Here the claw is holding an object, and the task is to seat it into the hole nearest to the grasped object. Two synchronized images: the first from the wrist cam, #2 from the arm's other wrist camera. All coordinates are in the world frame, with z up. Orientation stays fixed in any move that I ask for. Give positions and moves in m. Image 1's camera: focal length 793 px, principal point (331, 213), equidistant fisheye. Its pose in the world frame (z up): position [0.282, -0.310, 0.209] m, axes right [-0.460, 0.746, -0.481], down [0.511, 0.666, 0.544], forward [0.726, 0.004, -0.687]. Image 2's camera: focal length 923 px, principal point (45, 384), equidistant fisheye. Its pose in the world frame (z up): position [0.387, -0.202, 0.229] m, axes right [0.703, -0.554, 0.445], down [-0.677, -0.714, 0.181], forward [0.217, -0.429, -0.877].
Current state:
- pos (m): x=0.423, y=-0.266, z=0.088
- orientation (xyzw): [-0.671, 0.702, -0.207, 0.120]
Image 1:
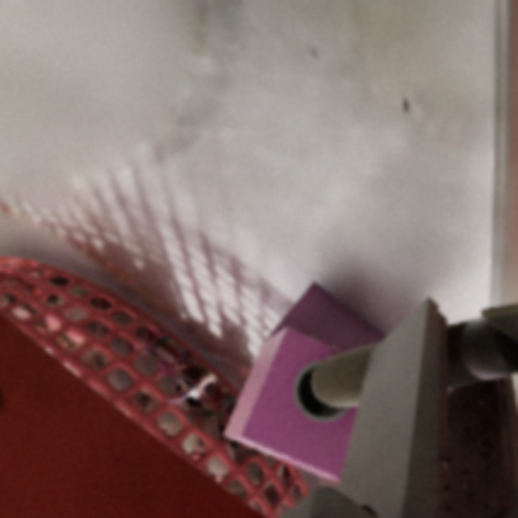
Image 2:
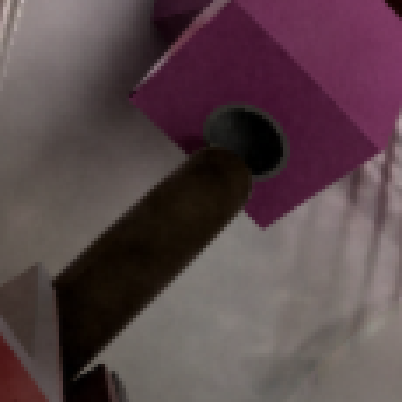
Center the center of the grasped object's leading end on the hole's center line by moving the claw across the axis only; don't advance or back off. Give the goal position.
x=0.424, y=-0.265, z=0.090
